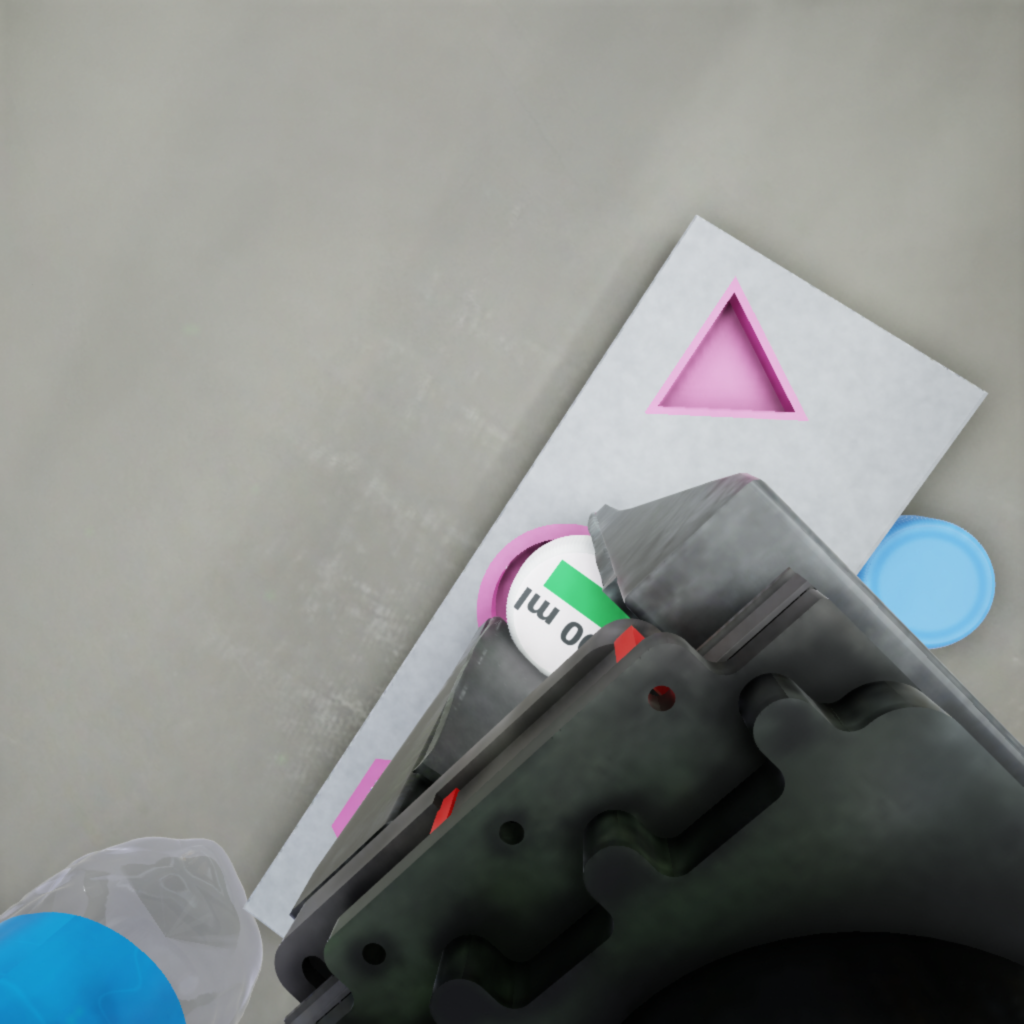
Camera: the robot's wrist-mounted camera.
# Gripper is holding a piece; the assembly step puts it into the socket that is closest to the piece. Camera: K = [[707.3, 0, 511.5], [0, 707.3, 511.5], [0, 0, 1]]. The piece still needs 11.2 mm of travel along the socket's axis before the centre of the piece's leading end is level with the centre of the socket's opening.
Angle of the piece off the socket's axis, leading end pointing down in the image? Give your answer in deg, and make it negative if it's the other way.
-3
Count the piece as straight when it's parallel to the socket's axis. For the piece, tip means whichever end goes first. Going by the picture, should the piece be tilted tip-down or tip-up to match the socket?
tip-down
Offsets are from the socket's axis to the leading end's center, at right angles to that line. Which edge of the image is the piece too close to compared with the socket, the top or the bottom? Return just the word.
top
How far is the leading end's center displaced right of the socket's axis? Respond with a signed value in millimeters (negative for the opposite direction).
4
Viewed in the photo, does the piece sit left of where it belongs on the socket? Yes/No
No
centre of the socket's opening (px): (564, 612)
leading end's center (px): (580, 603)
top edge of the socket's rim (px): (565, 538)
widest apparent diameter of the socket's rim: 150 px
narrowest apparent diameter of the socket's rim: 146 px
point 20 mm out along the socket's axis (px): (560, 629)
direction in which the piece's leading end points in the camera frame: [0.15, -0.10, 0.98]
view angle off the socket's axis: 11°
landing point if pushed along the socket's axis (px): (581, 596)
